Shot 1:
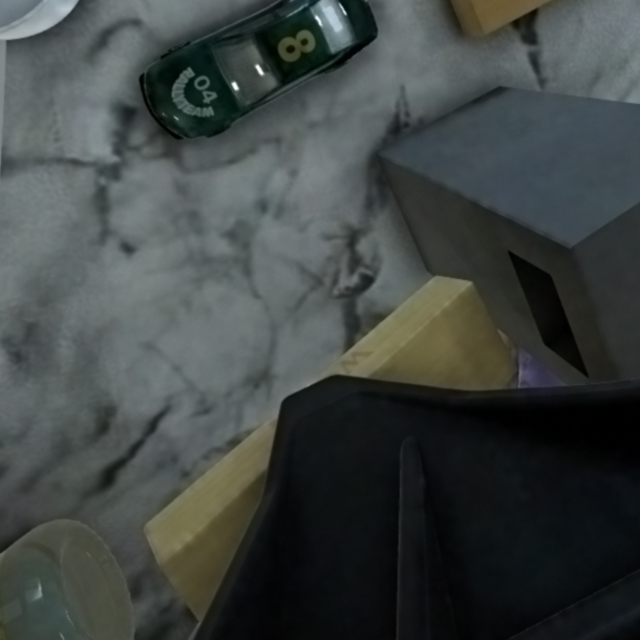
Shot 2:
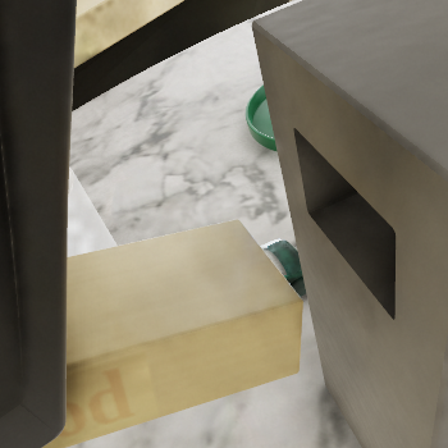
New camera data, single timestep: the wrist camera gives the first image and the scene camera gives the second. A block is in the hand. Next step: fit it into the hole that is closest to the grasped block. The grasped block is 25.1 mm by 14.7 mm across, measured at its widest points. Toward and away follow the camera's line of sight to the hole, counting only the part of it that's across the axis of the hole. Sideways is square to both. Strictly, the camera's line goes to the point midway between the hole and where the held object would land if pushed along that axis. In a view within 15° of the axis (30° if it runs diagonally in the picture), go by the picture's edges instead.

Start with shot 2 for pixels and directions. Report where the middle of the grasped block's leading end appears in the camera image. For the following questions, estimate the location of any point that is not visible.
[268, 290]
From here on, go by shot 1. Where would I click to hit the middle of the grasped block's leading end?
[476, 321]
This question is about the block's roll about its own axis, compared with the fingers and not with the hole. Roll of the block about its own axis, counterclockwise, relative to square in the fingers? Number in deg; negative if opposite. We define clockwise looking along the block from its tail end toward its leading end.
8
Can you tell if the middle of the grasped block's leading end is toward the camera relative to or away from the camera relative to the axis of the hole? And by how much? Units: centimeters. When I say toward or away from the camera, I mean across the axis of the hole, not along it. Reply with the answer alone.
away, 0.69 cm
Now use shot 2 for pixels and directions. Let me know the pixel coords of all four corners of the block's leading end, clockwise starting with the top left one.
[239, 217], [305, 300], [300, 374], [242, 284]
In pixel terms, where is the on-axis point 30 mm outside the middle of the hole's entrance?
[155, 302]
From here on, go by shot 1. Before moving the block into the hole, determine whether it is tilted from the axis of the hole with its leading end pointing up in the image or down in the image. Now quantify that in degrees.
up, 9°
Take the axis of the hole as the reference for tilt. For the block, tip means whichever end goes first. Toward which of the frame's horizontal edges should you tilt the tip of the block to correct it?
Toward the bottom edge
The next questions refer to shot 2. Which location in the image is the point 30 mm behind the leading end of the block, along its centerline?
[82, 340]
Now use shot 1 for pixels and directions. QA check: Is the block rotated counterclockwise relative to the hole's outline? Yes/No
Yes
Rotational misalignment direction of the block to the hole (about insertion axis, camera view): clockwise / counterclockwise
counterclockwise
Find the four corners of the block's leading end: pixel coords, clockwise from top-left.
[435, 274], [473, 280], [519, 370], [480, 357]
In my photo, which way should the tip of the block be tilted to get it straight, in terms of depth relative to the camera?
Toward the camera
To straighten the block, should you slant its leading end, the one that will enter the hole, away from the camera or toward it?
toward
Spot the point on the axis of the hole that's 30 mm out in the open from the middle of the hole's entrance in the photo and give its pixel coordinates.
[437, 388]
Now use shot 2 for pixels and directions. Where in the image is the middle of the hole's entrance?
[341, 219]
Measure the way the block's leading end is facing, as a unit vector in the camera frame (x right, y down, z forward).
[0.94, -0.24, 0.25]
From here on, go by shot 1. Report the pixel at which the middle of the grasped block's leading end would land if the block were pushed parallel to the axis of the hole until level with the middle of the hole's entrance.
[521, 291]
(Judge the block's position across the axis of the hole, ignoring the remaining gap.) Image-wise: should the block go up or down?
Down
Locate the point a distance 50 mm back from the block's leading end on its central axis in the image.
[303, 487]
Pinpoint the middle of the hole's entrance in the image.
[547, 312]
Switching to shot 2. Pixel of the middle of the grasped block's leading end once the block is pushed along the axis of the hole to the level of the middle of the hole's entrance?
[341, 257]
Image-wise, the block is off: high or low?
Low
